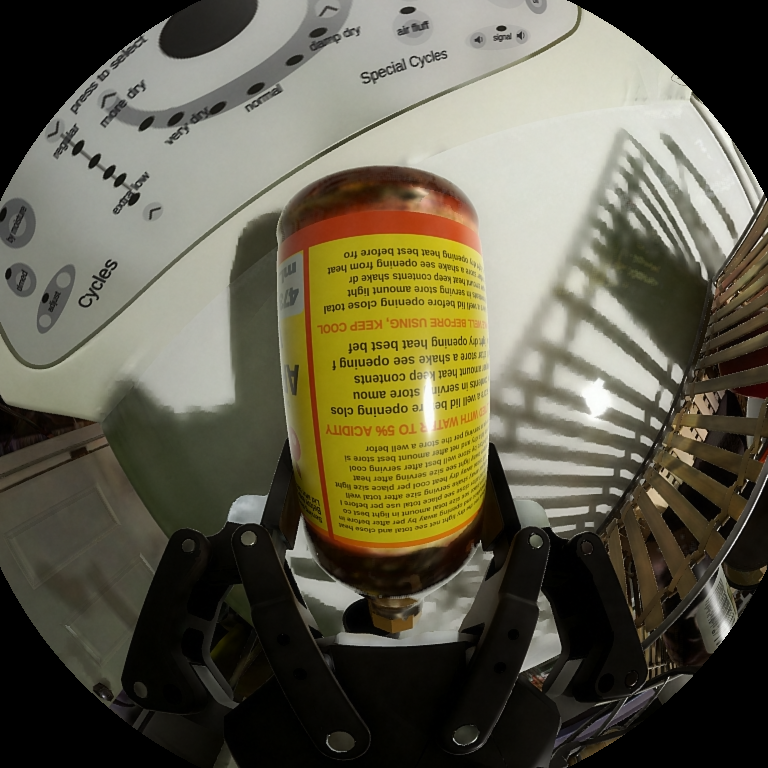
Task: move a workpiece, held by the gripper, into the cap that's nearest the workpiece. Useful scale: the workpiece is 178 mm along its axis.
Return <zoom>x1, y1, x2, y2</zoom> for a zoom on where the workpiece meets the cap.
<zoom>290, 450, 530, 690</zoom>
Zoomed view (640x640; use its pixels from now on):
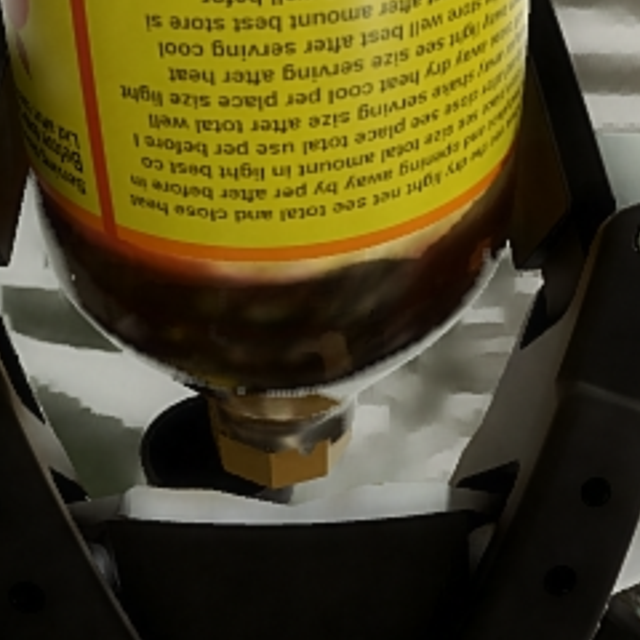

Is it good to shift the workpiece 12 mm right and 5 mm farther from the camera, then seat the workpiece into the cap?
Not yet. That move goes the wrong way. Move the workpiece 12 mm left and 5 mm farther from the camera. Then guide it straight in.

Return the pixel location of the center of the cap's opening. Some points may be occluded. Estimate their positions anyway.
(216, 444)

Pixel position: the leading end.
(281, 437)

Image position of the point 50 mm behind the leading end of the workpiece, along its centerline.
(269, 245)

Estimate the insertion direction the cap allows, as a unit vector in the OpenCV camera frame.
[0.07, 0.99, 0.14]

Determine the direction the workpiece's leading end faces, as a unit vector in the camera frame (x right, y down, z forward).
[0.05, 0.99, 0.13]

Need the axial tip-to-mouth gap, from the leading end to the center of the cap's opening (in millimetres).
7 mm

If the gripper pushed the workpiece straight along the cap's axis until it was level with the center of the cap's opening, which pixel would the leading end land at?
(282, 456)

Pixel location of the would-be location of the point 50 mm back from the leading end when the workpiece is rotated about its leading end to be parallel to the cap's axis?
(265, 248)

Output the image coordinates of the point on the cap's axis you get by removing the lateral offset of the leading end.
(213, 425)
